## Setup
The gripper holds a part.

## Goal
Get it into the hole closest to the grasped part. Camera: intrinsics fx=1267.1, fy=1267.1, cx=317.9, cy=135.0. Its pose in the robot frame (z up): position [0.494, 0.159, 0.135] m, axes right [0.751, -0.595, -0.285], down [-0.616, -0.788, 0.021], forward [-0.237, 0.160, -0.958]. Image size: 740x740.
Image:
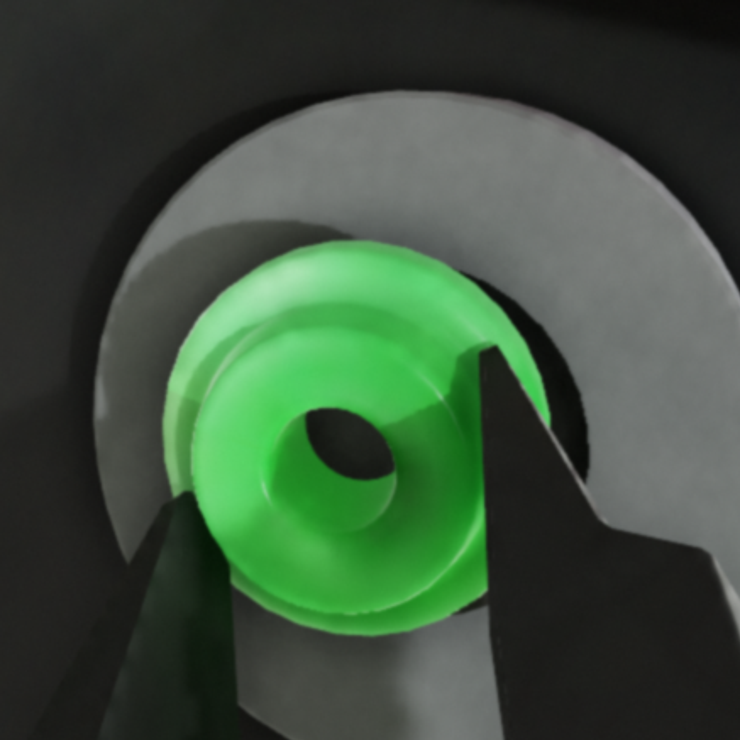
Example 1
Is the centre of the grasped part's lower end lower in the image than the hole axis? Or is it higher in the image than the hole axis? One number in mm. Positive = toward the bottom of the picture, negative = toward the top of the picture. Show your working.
Leading end at (360, 424), hole at (407, 438)
Gap along the axis ≈ 14.0 mm
Pushed straight in, it lands at (396, 390)
Its miss has a component of 47.9 px toward the top of the picture
Scale that way ≈ 10.14 px/mm
Offset = 47.9 / 10.14 = 4.7 mm
Answer: -4.7
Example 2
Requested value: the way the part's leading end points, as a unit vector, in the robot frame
[-0.02, 0.08, -1.00]
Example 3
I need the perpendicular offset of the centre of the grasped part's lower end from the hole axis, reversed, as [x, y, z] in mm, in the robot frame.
[-2.1, -4.3, 0.0]
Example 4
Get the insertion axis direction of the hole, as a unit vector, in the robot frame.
[0.00, 0.00, -1.00]
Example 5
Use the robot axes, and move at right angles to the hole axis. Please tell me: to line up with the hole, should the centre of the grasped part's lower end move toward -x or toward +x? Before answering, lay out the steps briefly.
Move to the right ≈ 1.0 mm, along [0.78, -0.62, 0.00]
Move toward the bottom of the picture ≈ 4.7 mm, along [-0.62, -0.78, 0.00]
x: 1.0 × 0.78 + 4.7 × -0.62 = -2.1 mm
Answer: -x
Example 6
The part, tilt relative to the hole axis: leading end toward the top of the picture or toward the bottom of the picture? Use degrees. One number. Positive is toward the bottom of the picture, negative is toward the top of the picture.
-3
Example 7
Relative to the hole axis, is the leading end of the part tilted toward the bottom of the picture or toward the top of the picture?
up
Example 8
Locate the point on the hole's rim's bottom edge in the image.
(406, 616)
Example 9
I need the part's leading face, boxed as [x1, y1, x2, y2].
[183, 239, 550, 606]
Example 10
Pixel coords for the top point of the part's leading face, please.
(359, 238)
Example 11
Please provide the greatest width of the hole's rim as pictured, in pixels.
365 px
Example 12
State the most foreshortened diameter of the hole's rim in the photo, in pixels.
337 px
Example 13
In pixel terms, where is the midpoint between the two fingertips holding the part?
(338, 425)
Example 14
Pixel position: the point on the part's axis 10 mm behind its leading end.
(337, 461)
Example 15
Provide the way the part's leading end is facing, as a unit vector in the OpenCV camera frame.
[0.22, -0.07, 0.97]
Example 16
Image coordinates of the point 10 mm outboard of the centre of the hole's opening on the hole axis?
(382, 466)
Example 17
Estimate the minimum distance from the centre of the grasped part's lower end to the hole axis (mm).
4.8 mm
